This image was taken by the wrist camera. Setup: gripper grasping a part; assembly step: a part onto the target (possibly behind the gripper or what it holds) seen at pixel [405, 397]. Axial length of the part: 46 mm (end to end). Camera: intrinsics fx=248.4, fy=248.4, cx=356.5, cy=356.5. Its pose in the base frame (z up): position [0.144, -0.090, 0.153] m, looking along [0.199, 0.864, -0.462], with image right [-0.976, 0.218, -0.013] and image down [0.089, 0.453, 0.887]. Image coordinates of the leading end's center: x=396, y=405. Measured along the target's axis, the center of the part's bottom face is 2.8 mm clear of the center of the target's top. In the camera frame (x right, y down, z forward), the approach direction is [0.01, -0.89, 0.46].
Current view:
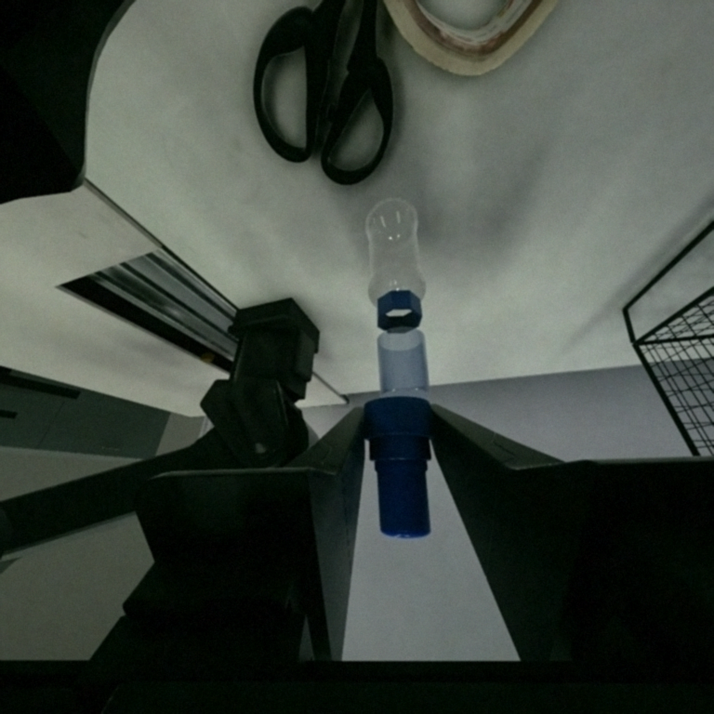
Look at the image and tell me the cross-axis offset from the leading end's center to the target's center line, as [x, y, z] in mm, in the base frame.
[-4.0, -1.4, 0.0]
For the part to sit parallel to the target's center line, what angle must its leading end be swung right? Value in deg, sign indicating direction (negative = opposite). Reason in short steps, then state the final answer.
Leading end at x=396, y=405
30 mm back along its center line: x=401, y=484
If it were straight, that would be at x=401, y=484
The difference has a component of 0.8 px right
At about 2.73 px/mm, that's 0.8 / 2.73 = 0.3 mm
Its rear end leans asin(0.3 / 30) = 1° that way, so its leading end points left
Answer: 1
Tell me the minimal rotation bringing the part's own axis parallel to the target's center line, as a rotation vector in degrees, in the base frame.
[2, 0, 0]
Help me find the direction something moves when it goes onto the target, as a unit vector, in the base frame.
[0.00, 0.00, -1.00]
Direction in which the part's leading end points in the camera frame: [0.00, -0.90, 0.44]
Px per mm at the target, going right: 2.4
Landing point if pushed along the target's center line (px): x=395, y=398
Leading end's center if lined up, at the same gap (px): x=405, y=403
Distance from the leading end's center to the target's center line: 4.3 mm
